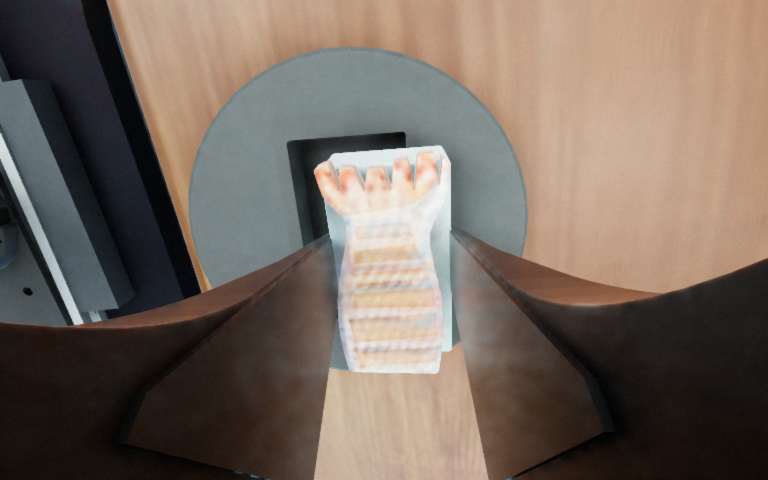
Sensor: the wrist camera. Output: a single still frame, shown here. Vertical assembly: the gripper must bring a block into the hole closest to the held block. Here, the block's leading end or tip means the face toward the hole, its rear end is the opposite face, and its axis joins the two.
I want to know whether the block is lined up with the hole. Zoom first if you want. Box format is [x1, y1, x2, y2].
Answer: [190, 50, 580, 440]
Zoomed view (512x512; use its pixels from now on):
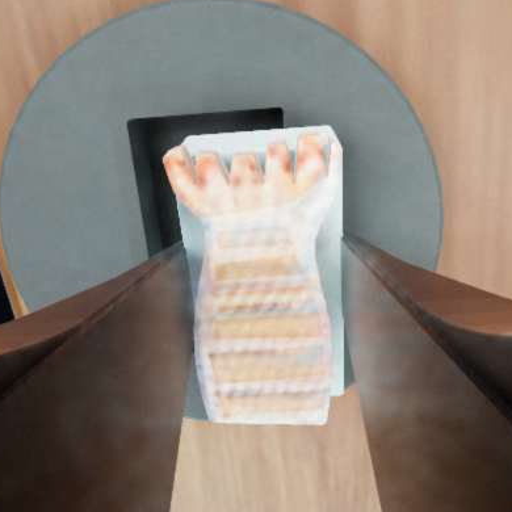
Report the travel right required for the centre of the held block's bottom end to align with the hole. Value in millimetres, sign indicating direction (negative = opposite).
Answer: -14.2
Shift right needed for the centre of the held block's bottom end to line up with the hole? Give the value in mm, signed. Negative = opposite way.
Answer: -14.2
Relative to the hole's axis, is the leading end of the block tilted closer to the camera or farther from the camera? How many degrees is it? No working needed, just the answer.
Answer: 4.5 degrees closer
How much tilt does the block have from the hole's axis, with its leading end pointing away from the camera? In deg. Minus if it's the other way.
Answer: -4.5
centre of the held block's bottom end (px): (267, 251)
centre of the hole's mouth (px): (218, 242)
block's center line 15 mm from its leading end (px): (266, 276)
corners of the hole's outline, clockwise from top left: (125, 119), (283, 106), (296, 348), (164, 354)
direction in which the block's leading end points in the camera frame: [0.04, -0.42, 0.91]
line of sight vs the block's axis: 25.1 degrees
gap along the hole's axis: 5.6 mm
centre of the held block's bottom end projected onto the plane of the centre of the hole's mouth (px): (267, 244)
